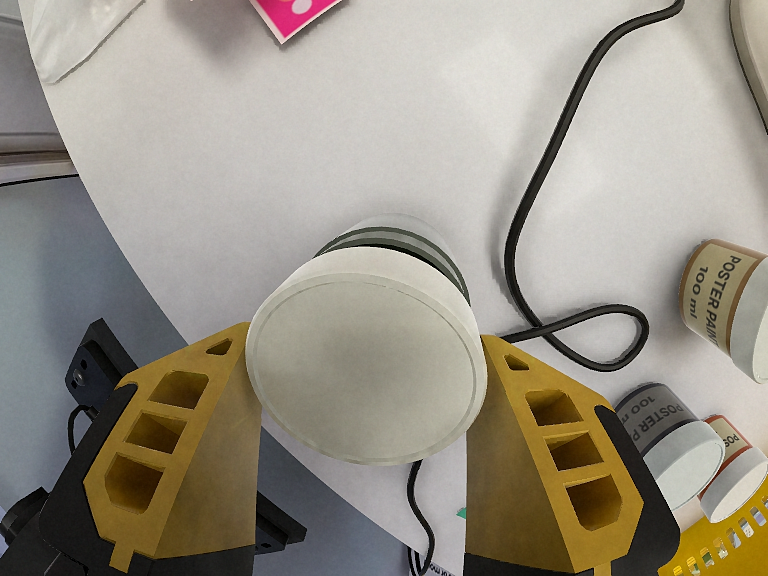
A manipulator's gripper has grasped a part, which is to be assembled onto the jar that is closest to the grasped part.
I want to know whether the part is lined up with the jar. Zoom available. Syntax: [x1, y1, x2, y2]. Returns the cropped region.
[240, 170, 560, 490]
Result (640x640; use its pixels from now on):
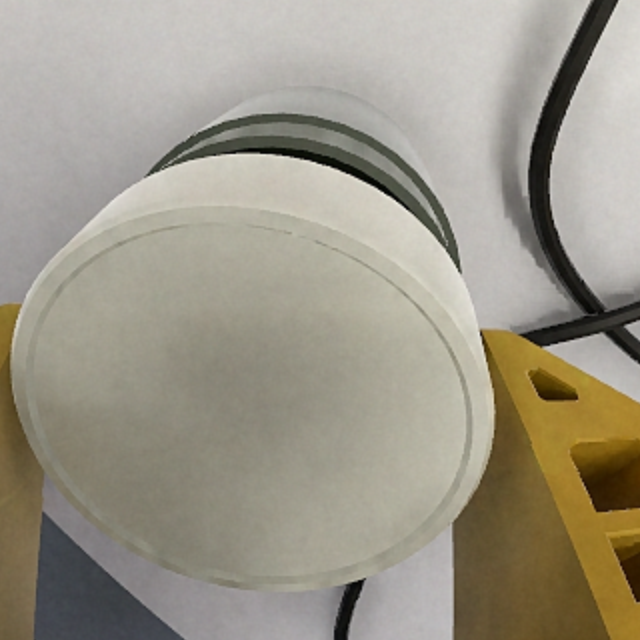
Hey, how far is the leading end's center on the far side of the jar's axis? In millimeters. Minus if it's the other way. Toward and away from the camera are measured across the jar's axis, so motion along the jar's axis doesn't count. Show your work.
Leading end at (260, 364), jar at (273, 324)
Gap along the axis ≈ 3.9 mm
Pushed straight on, it lands at (264, 350)
Its miss has a component of 27.5 px to the far side
Scale that way ≈ 6.88 px/mm
Offset = 27.5 / 6.88 = 4.0 mm
So: 4.0
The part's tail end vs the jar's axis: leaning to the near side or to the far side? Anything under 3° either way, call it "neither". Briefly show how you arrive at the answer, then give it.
If it were straight, the part would be seen about 29° from end-on
It's seen about 34° from end-on
Its tail end leans 34 - 29 = 5° to the far side, so its leading end points to the near side
So: Far side
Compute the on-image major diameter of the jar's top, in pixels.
370
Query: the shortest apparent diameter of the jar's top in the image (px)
335
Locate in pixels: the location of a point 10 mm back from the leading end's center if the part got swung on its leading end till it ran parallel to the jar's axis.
(247, 405)
